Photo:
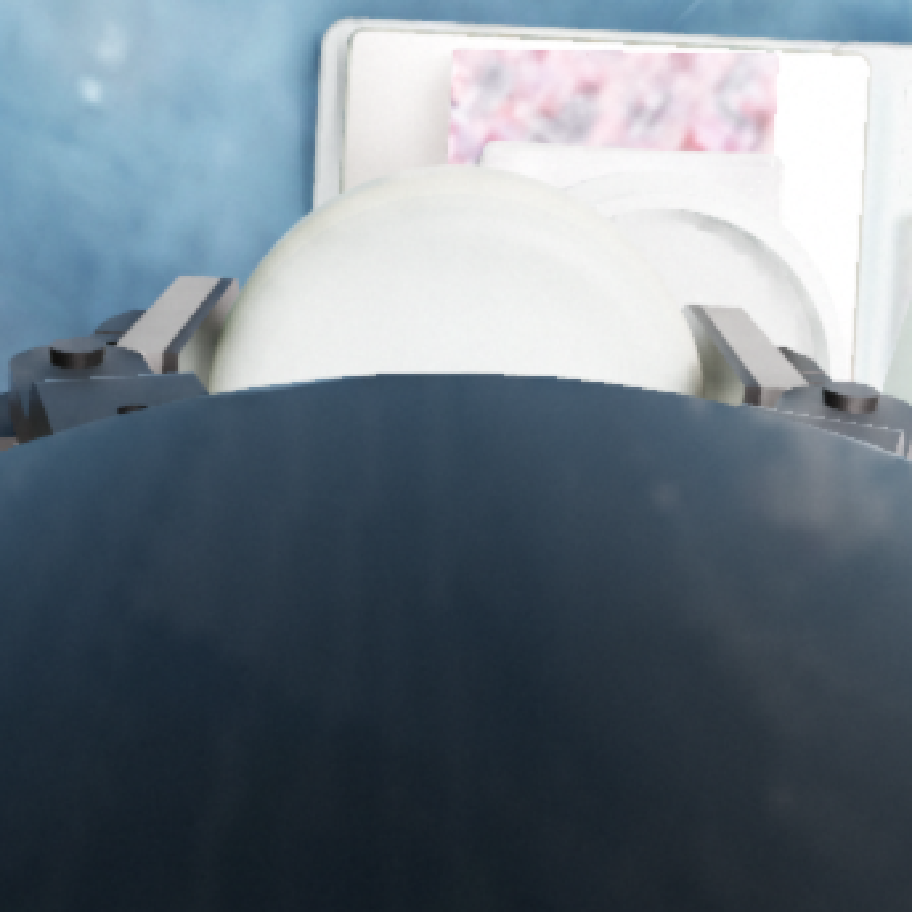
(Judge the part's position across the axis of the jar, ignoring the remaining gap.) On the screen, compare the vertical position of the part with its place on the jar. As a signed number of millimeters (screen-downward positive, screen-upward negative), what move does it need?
-2 mm
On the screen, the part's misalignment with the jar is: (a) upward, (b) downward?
(b) downward
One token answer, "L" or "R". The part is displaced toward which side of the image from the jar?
L
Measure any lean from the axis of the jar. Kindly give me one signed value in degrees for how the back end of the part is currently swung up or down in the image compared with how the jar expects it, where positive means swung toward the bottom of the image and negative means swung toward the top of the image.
+8.3°
